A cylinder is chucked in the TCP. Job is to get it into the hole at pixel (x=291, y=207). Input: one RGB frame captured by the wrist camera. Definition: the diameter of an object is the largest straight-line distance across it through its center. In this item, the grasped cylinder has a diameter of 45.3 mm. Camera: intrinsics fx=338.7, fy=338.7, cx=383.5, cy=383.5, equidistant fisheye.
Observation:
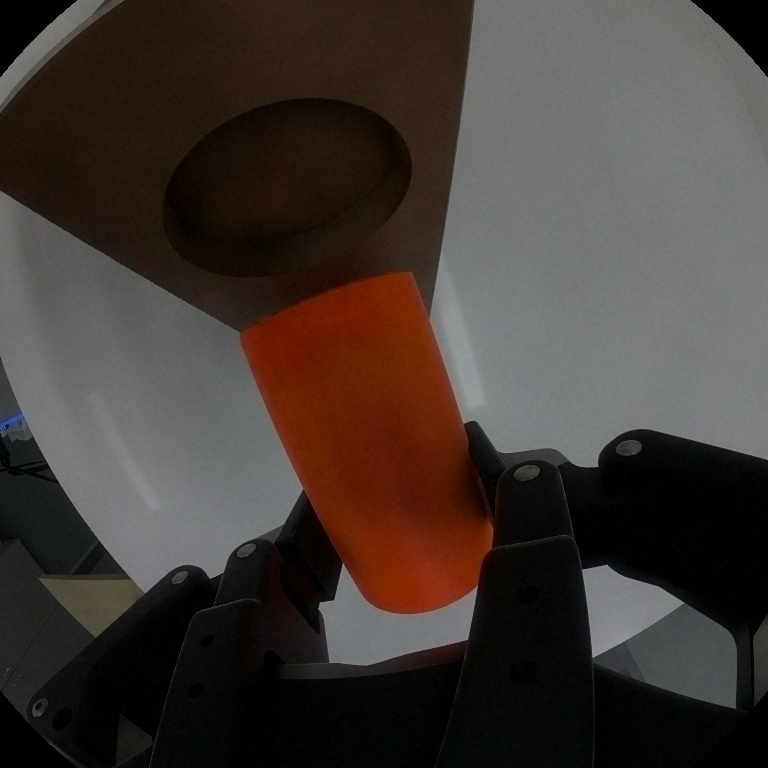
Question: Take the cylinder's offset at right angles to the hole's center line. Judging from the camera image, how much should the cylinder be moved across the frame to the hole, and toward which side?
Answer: 0.7 mm toward the left
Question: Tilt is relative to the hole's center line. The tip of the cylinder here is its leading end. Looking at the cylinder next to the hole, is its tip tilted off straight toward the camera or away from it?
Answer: Its tip is tilted off toward the camera.
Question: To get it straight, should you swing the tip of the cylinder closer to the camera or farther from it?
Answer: farther
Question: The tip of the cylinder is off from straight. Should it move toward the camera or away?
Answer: away
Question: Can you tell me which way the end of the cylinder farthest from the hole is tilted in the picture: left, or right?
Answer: Right
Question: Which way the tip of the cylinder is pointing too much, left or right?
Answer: It points too much to the left.
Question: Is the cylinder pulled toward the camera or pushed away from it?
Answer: pushed
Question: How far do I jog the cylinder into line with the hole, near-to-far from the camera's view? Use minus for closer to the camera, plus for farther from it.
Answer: -28.0 mm
